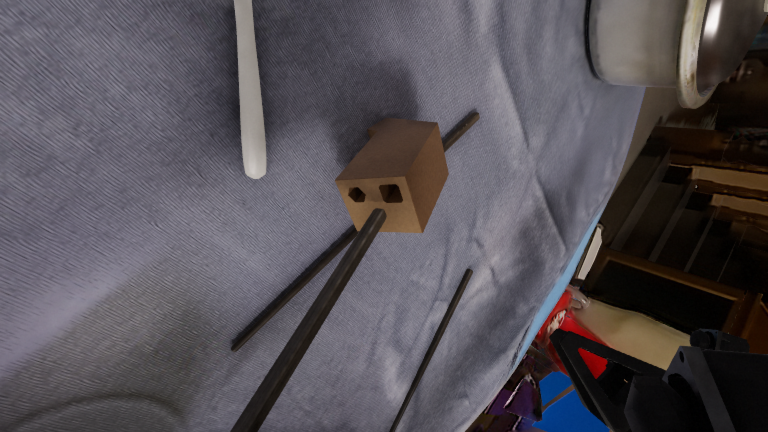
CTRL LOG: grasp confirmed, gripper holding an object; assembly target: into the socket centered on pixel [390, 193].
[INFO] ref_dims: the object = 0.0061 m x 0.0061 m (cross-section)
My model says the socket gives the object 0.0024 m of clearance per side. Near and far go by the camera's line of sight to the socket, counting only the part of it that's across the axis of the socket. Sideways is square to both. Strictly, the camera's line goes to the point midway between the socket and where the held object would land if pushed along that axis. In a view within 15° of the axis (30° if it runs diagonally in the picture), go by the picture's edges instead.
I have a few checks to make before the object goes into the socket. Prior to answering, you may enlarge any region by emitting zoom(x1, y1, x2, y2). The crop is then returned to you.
zoom(340, 160, 450, 270)
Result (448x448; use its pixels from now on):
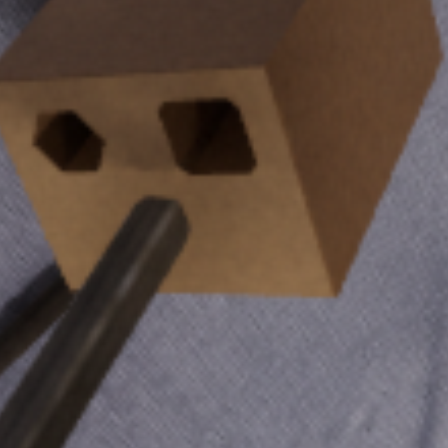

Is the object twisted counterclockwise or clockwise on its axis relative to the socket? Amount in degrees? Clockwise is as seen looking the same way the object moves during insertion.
Clockwise, 2°

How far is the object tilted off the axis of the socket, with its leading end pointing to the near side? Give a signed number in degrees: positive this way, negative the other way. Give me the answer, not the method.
8

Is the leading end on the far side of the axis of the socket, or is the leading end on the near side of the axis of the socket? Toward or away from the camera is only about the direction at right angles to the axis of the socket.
Far side

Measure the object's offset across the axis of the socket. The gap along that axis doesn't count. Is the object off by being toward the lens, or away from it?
Away from the lens, 7.1 mm.

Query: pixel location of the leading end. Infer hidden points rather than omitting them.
[169, 209]

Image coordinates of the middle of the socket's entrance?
[207, 137]

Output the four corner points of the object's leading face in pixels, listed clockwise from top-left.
[142, 190], [182, 193], [196, 227], [157, 223]

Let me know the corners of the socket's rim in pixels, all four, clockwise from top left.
[154, 101], [236, 97], [260, 173], [180, 175]

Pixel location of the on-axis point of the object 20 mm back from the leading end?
[92, 332]

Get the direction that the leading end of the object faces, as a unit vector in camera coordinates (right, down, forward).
[0.42, -0.69, 0.59]

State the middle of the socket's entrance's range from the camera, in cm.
15.9 cm

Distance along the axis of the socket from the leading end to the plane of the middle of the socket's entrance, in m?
0.0064 m

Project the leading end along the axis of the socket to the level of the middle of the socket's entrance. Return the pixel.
[189, 177]

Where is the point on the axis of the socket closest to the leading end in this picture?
[187, 169]
